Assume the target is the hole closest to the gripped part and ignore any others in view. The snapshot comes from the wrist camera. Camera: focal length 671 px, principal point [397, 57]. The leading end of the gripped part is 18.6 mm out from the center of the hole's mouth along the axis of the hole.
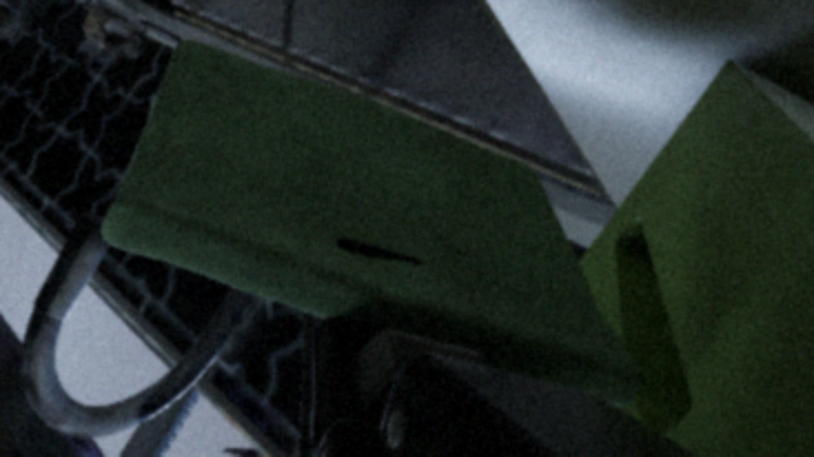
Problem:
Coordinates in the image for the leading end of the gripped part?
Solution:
[572, 270]
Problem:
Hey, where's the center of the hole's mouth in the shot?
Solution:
[639, 310]
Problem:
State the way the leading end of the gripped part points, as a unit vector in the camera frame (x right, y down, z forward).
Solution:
[0.89, 0.36, 0.26]
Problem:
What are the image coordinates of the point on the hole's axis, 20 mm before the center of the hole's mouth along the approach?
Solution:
[566, 267]
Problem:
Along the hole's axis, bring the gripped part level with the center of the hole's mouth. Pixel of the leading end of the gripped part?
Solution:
[640, 310]
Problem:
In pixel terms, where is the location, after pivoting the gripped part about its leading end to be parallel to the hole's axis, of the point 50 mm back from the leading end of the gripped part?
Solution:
[394, 165]
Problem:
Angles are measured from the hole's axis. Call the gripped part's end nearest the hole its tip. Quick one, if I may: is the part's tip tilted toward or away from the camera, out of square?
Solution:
Away
